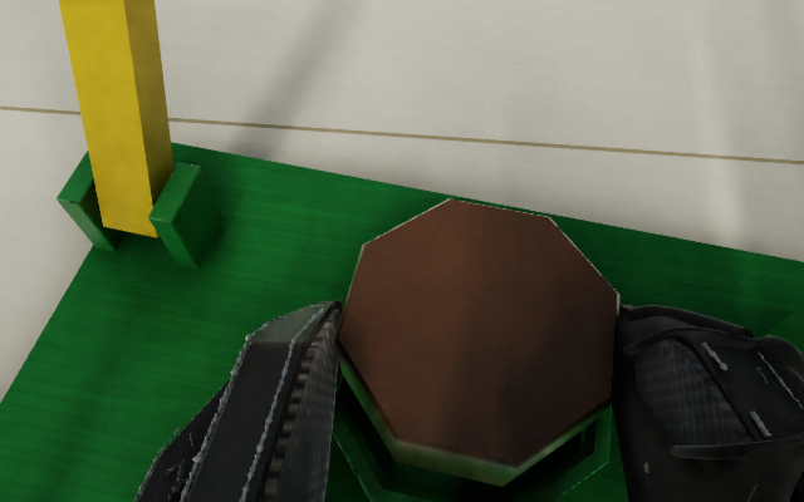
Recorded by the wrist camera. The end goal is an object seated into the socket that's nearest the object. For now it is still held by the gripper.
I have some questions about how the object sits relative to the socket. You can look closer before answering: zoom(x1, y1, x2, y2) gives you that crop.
zoom(260, 2, 760, 502)
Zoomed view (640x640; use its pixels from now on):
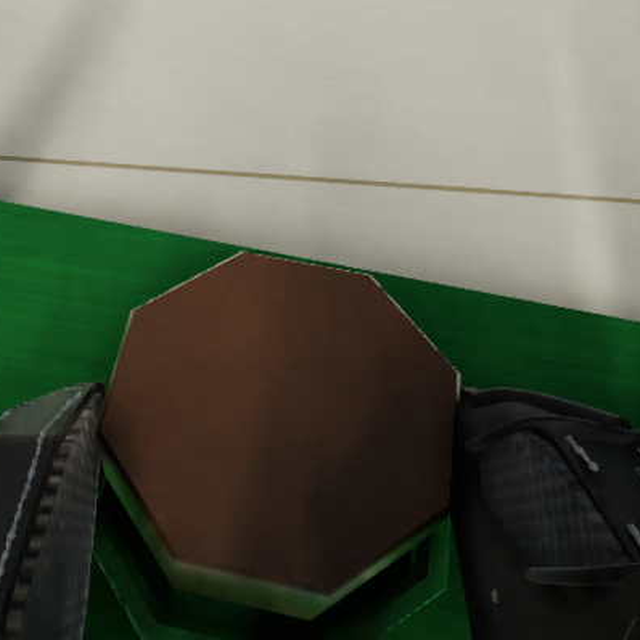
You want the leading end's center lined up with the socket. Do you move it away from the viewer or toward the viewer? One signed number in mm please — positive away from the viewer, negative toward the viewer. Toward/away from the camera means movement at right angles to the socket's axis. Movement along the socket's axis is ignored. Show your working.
Leading end at x=268, y=450, socket at x=264, y=468
Gap along the axis ≈ 1.7 mm
Pushed straight in, it lands at x=267, y=454
Its miss has a component of 13.5 px away from the viewer
Scale that way ≈ 6.39 px/mm
Offset = 13.5 / 6.39 = 2.1 mm
Final answer: -2.1
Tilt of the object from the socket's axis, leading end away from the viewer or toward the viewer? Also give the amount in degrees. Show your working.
Leading end at x=268, y=450
10 mm back along its center line: x=275, y=424
If it were straight, that would be at x=275, y=423
The difference has a component of 1.6 px toward the viewer
At about 6.79 px/mm, that's 1.6 / 6.79 = 0.2 mm
Its upper end leans asin(0.2 / 10) = 1° that way, so its leading end points away from the viewer
Final answer: 1° away
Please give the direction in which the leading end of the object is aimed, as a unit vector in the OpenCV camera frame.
[0.00, 0.50, 0.87]
